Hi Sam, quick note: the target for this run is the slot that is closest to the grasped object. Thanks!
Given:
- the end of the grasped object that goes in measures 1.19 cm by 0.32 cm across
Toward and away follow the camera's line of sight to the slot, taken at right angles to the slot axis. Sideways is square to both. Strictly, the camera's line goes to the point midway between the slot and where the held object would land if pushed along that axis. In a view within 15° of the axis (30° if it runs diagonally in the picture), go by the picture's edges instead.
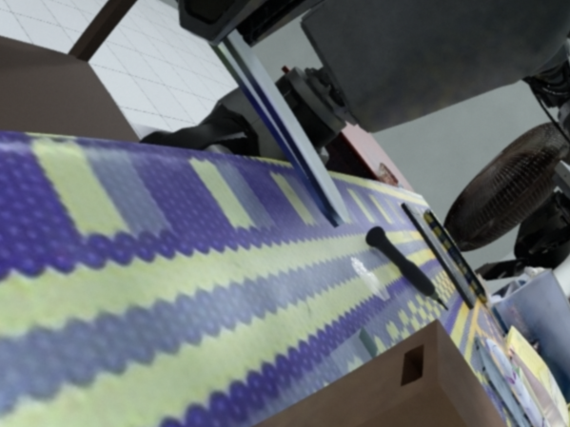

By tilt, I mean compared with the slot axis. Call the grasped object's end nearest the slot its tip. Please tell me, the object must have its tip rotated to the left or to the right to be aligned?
To the right.
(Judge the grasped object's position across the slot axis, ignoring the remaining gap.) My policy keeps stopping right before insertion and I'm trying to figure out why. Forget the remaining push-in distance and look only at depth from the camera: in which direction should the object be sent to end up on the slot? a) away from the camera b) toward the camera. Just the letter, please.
a
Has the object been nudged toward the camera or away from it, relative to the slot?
Toward it
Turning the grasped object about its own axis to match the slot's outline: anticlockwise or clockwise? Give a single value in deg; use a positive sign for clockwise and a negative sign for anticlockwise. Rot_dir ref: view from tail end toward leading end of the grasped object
2
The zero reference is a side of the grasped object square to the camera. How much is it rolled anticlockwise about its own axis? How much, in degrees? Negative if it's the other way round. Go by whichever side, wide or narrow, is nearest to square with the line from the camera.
-12
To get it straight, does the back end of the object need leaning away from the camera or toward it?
Away from the camera
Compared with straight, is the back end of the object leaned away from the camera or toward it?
Toward the camera
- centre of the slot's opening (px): [412, 364]
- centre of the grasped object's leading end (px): [342, 221]
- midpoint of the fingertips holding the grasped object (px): [214, 43]
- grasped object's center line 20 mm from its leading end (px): [275, 111]
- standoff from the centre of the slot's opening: 29.1 mm
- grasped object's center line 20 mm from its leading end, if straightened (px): [259, 124]
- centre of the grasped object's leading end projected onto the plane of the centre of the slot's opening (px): [445, 361]
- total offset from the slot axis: 9.4 mm
